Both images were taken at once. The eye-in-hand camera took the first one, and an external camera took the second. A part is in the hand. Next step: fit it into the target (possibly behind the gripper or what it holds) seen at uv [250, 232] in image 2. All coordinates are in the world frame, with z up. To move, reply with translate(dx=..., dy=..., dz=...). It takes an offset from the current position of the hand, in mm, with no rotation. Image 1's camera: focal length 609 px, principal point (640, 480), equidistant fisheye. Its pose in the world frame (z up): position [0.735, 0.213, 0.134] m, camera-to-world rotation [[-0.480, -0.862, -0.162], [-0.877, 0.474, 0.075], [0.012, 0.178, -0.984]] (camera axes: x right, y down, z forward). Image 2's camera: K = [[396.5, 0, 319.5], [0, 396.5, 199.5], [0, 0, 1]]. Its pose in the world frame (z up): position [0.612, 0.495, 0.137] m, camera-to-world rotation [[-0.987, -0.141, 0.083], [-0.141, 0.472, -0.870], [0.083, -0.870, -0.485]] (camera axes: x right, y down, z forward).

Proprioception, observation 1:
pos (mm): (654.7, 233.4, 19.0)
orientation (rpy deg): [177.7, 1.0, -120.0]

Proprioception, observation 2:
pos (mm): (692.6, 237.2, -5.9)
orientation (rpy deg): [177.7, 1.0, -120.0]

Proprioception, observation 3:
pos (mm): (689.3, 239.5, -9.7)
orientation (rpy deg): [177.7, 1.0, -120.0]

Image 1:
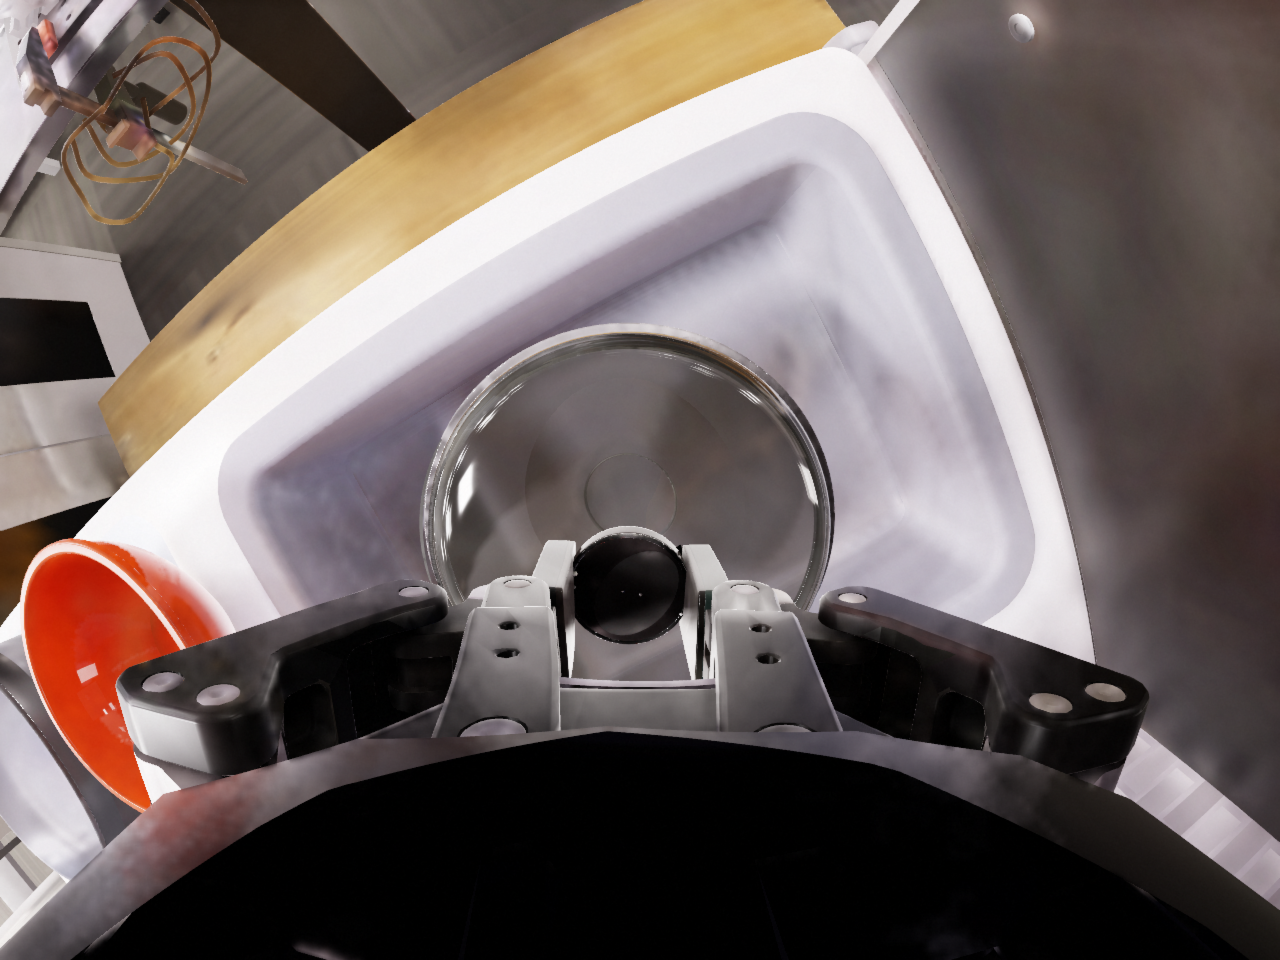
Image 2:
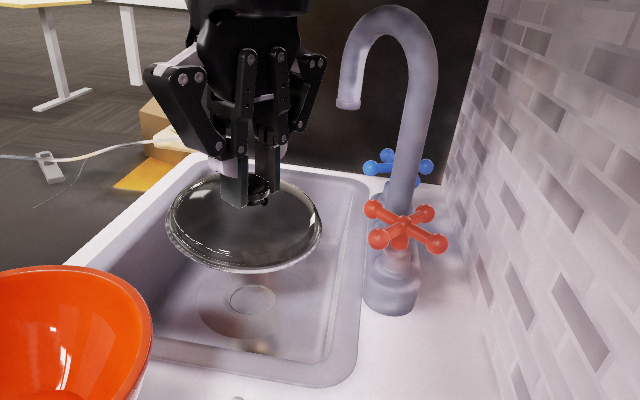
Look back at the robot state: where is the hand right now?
(689.3, 239.5, -9.7)
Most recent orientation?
[177.7, 1.0, -120.0]
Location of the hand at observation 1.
(654.7, 233.4, 19.0)
